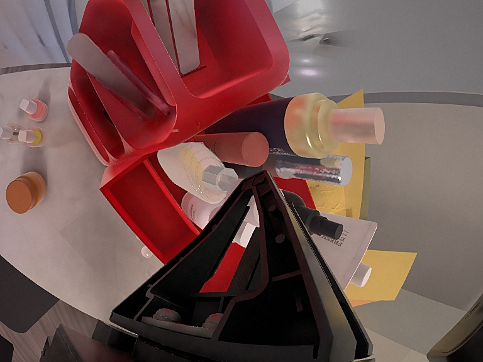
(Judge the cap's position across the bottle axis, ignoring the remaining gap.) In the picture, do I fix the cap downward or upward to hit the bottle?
Fix it upward in the picture.
